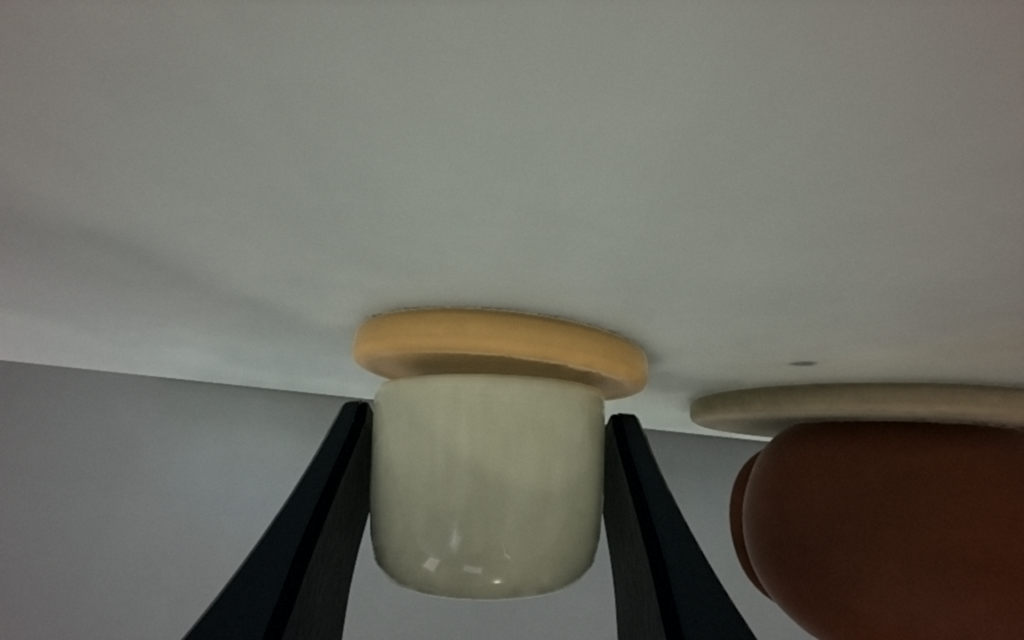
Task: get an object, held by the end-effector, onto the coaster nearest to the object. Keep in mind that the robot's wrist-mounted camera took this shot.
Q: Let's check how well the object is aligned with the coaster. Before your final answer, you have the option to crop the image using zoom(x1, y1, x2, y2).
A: zoom(180, 110, 710, 640)
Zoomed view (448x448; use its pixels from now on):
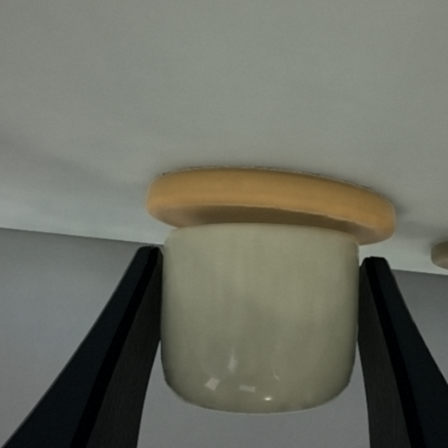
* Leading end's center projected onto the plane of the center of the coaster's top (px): (264, 224)
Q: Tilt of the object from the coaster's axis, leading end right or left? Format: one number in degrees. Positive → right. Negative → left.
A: -4
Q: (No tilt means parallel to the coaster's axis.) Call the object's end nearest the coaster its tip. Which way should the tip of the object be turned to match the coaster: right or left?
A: Right
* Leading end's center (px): (263, 238)
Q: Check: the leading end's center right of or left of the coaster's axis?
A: Left
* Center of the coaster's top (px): (269, 226)
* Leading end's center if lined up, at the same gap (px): (268, 240)
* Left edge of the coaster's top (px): (148, 214)
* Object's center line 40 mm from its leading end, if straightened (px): (247, 390)
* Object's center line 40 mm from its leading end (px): (256, 390)
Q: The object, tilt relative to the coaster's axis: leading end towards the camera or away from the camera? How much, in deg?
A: 0°
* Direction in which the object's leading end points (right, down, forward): [0.03, -0.96, 0.29]
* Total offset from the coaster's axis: 3.6 mm
